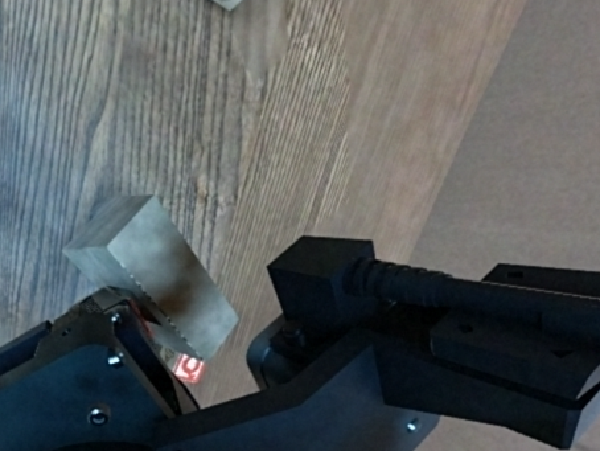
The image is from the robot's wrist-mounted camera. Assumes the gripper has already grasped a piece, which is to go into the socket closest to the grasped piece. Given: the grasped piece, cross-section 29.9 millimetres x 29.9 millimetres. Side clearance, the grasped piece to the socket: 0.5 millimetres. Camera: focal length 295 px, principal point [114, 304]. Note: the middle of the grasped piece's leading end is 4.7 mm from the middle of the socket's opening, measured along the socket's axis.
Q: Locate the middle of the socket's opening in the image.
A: [132, 305]
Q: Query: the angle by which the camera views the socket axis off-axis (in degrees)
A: 75
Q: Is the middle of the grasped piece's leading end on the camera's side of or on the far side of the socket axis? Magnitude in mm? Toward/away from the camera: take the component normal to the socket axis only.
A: Hard to tell from this view: somewhere between 14.0 mm to the camera's side and 1.0 mm to the camera's side. I'd look again from closer, or from another side.
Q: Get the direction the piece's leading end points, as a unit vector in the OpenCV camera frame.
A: [0.73, -0.65, 0.23]
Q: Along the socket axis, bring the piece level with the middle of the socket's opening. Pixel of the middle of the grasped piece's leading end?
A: [133, 303]
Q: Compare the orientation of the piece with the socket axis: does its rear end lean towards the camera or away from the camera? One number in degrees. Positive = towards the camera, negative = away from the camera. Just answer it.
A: +1
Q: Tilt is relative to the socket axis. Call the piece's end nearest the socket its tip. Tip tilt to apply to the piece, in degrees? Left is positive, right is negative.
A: +7°
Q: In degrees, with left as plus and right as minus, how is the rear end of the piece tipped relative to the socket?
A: +7°
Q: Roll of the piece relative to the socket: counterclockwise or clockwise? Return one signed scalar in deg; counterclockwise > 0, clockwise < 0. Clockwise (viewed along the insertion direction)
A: -7
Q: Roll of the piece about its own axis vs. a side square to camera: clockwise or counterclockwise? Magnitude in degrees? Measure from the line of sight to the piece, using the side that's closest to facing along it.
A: 35 deg clockwise
